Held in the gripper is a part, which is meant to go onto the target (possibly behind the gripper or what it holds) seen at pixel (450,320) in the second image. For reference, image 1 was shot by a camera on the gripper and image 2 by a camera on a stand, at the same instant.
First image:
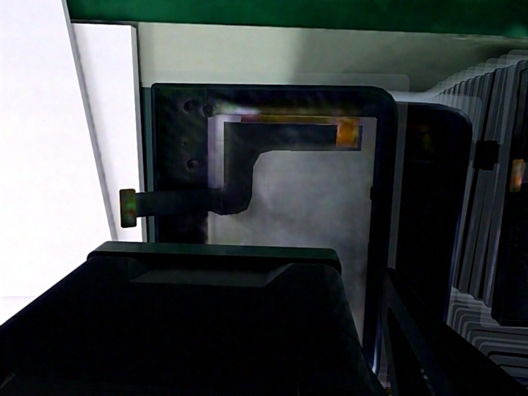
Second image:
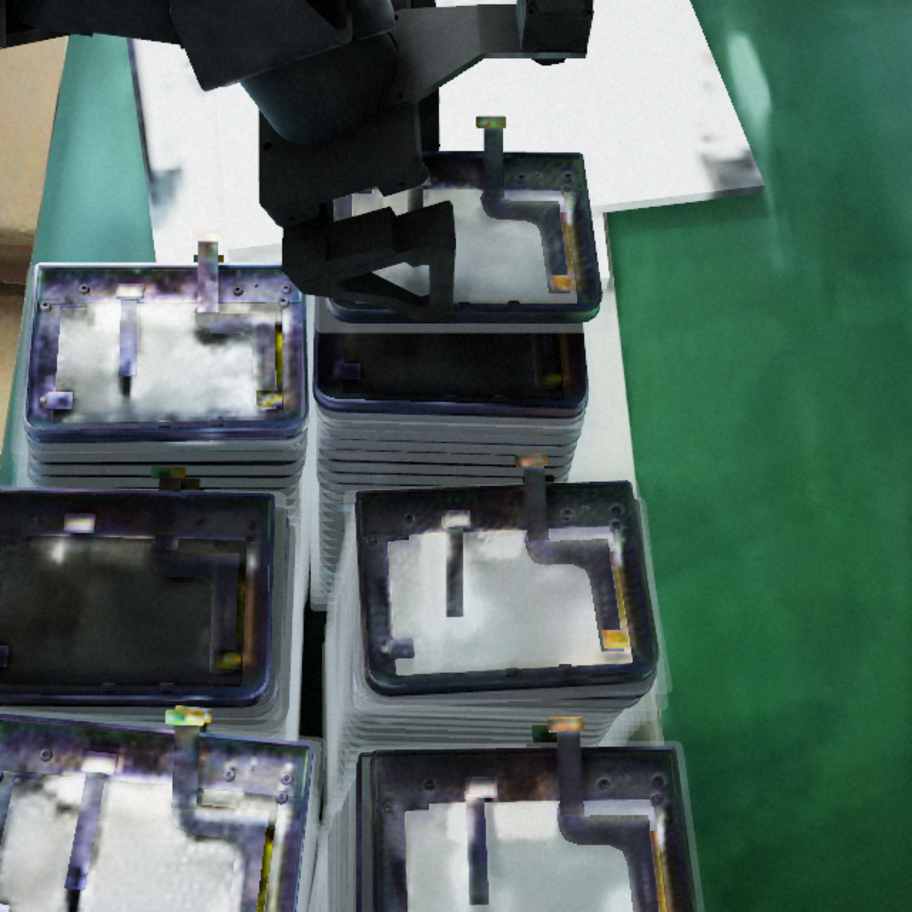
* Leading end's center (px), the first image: (270, 239)
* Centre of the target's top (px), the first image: (349, 243)
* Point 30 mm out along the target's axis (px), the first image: (358, 265)
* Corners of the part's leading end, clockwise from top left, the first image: (144, 70), (410, 74), (385, 391), (153, 377)
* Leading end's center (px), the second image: (459, 240)
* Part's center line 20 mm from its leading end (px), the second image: (463, 212)
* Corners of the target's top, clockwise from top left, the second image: (316, 234), (576, 246), (592, 411), (312, 402)
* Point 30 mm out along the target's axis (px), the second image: (457, 279)
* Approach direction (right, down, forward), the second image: [-0.11, 0.51, 0.85]
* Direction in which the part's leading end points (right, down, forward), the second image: [-0.09, 0.49, 0.87]
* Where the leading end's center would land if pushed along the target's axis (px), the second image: (455, 261)
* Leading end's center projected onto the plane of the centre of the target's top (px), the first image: (273, 230)

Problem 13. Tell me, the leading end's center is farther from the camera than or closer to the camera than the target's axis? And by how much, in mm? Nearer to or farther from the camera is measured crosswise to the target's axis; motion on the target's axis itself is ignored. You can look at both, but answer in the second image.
Farther, 33.6 mm

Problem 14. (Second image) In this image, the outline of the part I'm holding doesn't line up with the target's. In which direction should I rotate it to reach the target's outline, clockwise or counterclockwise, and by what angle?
Clockwise, 2°.

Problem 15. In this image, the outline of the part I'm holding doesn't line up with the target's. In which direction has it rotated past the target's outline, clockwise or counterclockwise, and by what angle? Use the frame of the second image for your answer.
Counterclockwise, 2°.

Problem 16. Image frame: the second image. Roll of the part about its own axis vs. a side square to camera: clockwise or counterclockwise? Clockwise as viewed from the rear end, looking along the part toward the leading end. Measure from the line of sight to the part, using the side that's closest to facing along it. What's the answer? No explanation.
Counterclockwise

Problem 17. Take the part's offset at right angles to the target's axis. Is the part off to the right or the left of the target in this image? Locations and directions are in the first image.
The left

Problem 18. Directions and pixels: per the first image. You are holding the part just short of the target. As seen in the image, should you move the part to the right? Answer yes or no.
Yes
